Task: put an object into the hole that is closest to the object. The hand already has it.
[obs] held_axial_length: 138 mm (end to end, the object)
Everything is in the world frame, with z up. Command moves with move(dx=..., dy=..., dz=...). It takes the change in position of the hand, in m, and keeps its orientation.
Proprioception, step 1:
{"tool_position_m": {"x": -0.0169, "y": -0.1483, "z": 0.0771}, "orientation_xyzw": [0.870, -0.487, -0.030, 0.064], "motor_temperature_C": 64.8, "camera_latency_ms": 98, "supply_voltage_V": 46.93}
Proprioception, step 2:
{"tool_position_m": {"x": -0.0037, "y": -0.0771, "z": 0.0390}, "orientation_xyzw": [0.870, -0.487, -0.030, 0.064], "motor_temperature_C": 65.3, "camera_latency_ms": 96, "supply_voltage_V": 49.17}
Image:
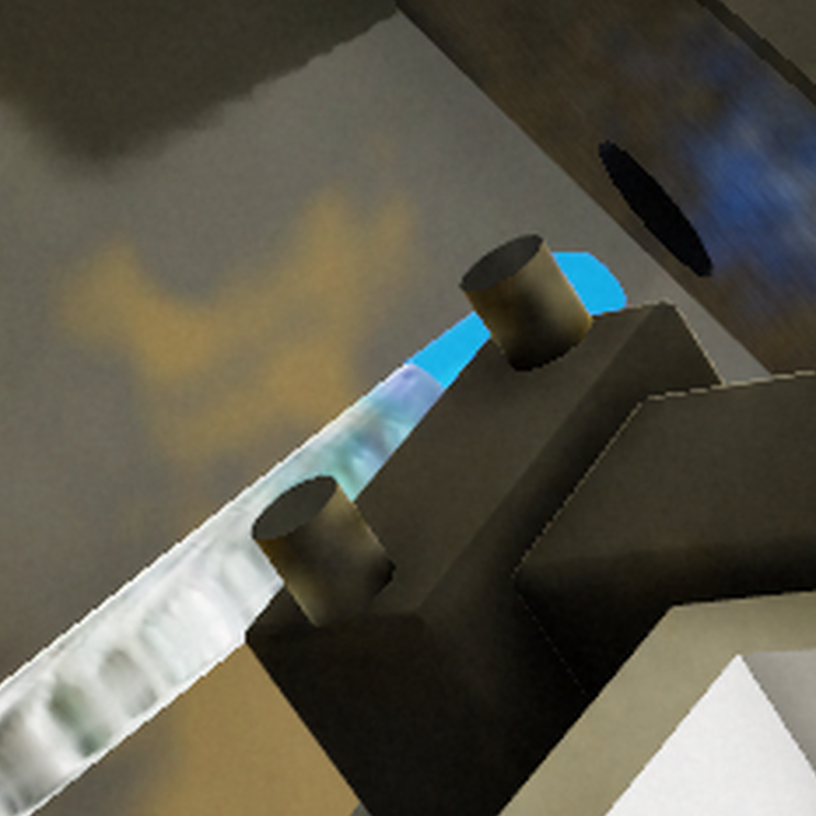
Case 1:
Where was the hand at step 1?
{"x": -0.0169, "y": -0.1483, "z": 0.0771}
